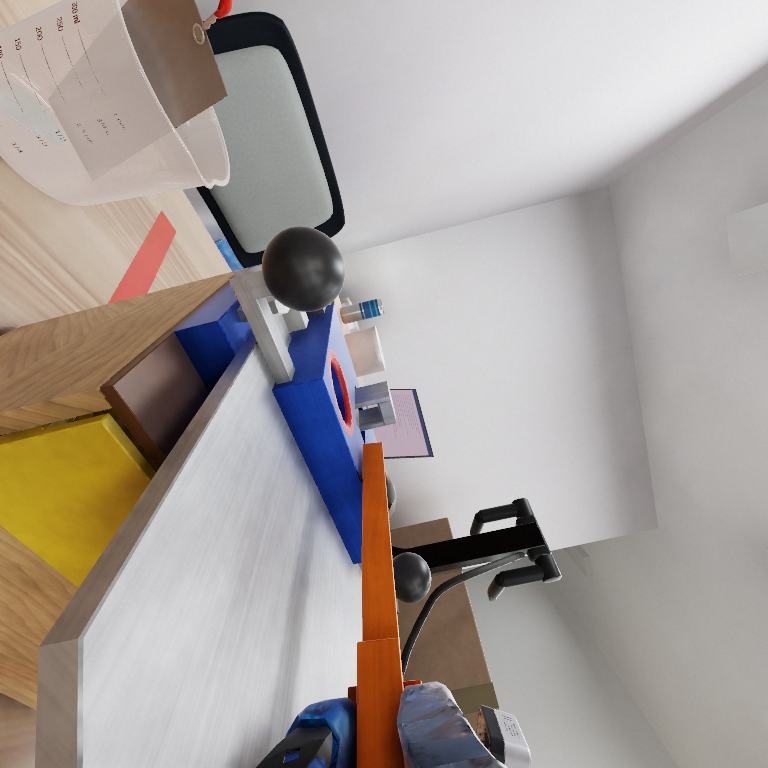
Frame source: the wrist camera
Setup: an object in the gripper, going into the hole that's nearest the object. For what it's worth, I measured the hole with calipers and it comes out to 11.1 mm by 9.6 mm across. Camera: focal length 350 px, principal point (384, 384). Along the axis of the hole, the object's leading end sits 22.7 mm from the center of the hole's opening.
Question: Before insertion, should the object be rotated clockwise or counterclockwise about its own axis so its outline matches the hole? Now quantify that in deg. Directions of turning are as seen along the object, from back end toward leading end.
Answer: 9° counterclockwise
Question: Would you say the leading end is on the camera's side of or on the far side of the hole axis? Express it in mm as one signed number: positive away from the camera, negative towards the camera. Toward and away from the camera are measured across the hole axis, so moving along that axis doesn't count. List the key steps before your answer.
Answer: Leading end at (373, 447), hole at (368, 415)
Gap along the axis ≈ 22.7 mm
Pushed straight in, it lands at (370, 415)
Its miss has a component of 0.3 px towards the camera
Scale that way ≈ 1.76 px/mm
Offset = 0.3 / 1.76 = 0.2 mm
So: -0.2
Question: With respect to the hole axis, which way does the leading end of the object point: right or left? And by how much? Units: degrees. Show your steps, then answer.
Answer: Leading end at (373, 447)
50 mm back along its center line: (378, 561)
If it were straight, that would be at (381, 562)
The difference has a component of 3.0 px left
At about 3.5 px/mm, that's 3.0 / 3.5 = 0.9 mm
Its back end leans asin(0.9 / 50) = 1° that way, so its leading end points right
So: 1° right
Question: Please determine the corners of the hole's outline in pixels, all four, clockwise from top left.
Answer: (353, 409), (377, 404), (382, 421), (358, 426)
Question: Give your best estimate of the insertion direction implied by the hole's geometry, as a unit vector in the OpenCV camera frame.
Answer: [-0.08, -0.50, 0.86]
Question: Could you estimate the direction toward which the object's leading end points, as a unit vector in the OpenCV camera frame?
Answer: [-0.06, -0.50, 0.86]
